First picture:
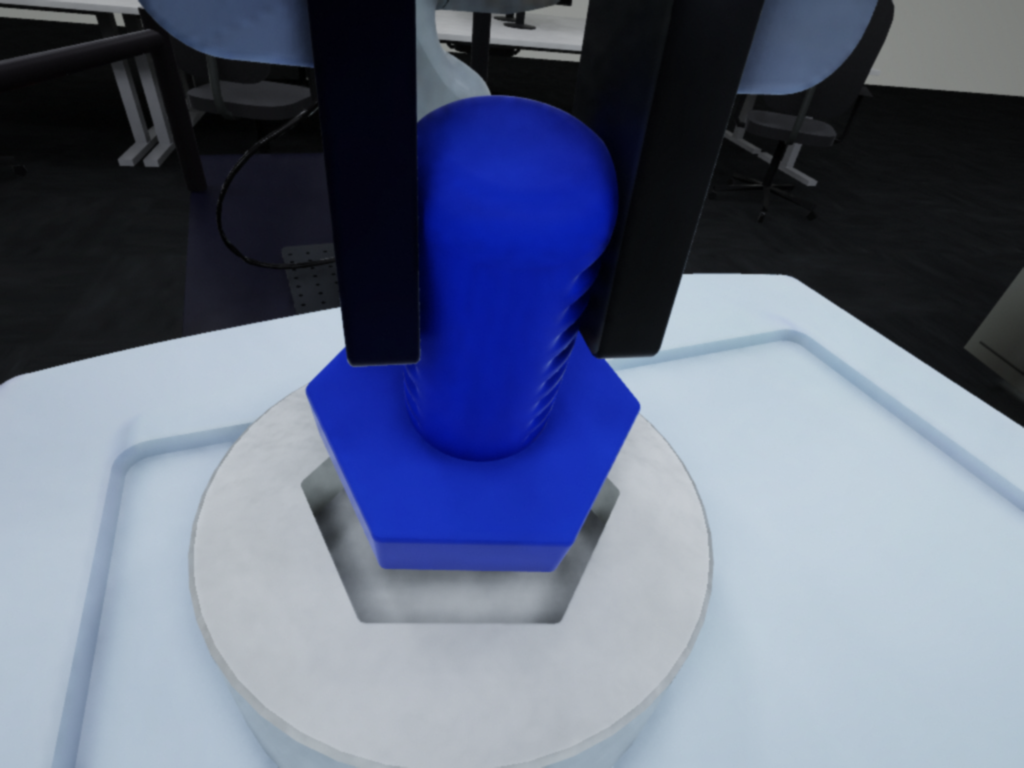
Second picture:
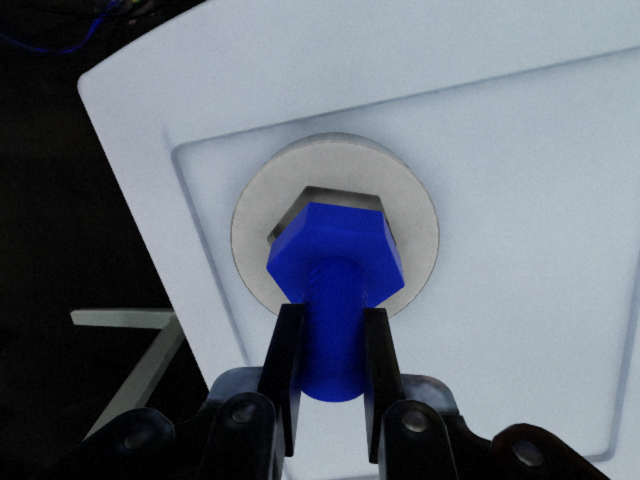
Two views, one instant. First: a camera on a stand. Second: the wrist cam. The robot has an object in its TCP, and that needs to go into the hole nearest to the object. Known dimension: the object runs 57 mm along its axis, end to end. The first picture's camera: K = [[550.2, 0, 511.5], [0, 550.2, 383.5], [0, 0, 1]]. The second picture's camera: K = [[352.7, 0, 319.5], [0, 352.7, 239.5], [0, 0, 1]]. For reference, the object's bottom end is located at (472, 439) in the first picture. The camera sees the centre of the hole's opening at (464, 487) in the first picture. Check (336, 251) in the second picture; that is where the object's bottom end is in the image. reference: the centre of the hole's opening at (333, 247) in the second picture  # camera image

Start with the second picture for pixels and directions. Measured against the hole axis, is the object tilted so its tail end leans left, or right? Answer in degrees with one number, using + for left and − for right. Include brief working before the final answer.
Leading end at (336, 251)
50 mm back along its center line: (331, 367)
If it were straight, that would be at (336, 331)
The difference has a component of 4.6 px left
At about 3.56 px/mm, that's 4.6 / 3.56 = 1.3 mm
Its tail end leans asin(1.3 / 50) = 1° that way, so its leading end points right
Answer: +1

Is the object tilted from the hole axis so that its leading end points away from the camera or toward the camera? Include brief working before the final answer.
Leading end at (336, 251)
50 mm back along its center line: (331, 367)
If it were straight, that would be at (336, 331)
The difference has a component of 41.4 px away from the camera
At about 2.82 px/mm, that's 41.4 / 2.82 = 14.7 mm
Its tail end leans asin(14.7 / 50) = 17° that way, so its leading end points toward the camera
Answer: Toward

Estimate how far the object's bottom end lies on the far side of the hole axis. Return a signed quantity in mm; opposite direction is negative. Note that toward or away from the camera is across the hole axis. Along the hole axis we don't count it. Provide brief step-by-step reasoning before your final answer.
The second picture: leading end at (336, 251), hole at (333, 247)
The first picture: leading end at (472, 439), hole at (464, 487)
Let g be the gap along the axis, d the offset away from the second picture's camera, and s the offset to the right in the second picture
s ≈ 1.3 mm
In the second picture it looks 1.6 mm out along the axis: 0.42 g + 0.91 d - 0.01 s = 1.6
In the first picture it looks 8.4 mm out along the axis: 0.65 g - 0.75 d + 0.13 s = 8.4
Solving: g = 9.6 mm, d = -2.7 mm
Answer: -2.7

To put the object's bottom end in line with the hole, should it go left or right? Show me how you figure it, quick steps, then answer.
Leading end at (336, 251), hole at (333, 247)
Gap along the axis ≈ 9.5 mm
Pushed straight in, it lands at (336, 242)
Its miss has a component of 3.1 px right
Scale that way ≈ 2.35 px/mm
Offset = 3.1 / 2.35 = 1.3 mm
Answer: Left
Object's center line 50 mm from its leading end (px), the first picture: (503, 203)
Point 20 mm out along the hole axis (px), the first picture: (470, 404)
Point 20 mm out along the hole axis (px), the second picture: (333, 270)
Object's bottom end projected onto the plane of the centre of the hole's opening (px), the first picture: (470, 475)

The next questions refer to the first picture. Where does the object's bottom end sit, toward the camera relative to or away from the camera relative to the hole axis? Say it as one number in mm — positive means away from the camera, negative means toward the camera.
+2.9
